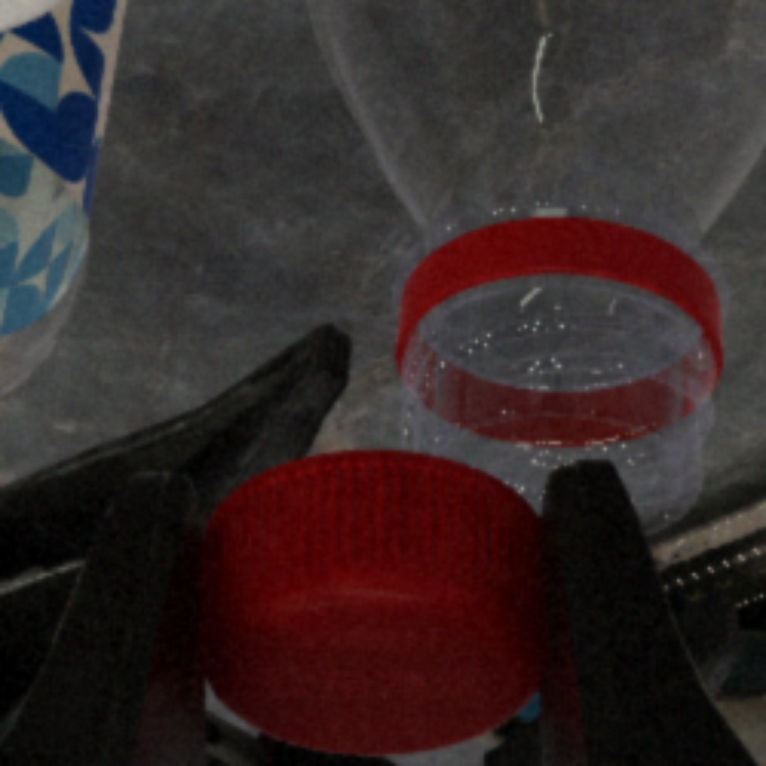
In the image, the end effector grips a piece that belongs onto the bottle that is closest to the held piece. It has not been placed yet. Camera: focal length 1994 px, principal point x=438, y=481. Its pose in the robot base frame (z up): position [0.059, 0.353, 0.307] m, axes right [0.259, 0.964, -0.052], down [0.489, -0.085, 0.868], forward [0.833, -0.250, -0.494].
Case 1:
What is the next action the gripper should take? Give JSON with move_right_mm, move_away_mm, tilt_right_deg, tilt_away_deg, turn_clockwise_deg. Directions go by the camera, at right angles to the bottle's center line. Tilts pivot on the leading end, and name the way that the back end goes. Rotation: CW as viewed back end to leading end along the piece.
{"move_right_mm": 14.6, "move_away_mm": -2.9, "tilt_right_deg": -3, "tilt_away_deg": 6, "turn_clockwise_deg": 0}
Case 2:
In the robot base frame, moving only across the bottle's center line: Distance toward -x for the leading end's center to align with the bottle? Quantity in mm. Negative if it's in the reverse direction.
-1.2
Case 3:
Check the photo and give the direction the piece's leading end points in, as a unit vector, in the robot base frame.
[0.09, -0.08, -0.99]
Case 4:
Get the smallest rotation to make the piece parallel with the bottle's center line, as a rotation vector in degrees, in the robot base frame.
[5, 5, 0]
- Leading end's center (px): x=375, y=551
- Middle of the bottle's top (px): x=555, y=484
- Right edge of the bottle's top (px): x=702, y=491
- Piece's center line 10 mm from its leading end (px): x=374, y=654
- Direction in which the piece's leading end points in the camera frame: [-0.01, -0.81, 0.58]
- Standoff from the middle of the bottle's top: 5.6 mm
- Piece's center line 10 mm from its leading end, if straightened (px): x=367, y=660
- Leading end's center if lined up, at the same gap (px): x=553, y=543
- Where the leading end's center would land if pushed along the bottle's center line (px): x=380, y=492
